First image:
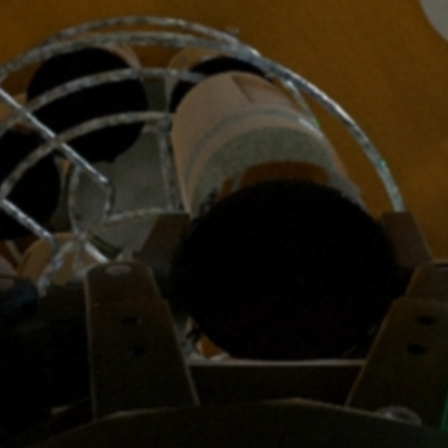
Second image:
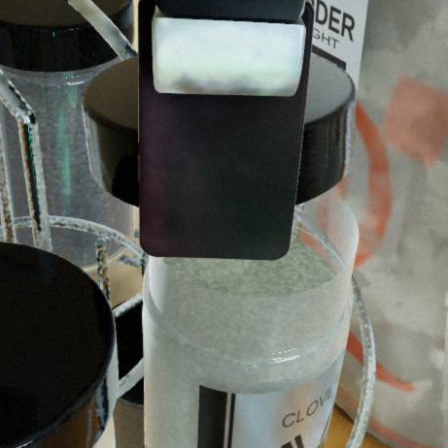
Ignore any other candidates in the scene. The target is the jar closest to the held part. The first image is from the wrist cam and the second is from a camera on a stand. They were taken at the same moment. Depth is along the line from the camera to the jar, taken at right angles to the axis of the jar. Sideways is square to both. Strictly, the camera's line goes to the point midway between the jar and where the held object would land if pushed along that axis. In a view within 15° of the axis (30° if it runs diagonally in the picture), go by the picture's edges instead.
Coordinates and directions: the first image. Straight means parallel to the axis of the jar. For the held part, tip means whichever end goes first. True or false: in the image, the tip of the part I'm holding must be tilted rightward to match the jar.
False

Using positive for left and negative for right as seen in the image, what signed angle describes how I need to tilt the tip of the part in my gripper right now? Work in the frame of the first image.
10°

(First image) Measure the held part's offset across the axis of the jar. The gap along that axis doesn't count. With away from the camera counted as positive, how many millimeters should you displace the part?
-6.3 mm

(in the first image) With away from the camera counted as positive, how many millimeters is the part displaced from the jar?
6.3 mm

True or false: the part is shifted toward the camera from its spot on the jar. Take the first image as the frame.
False
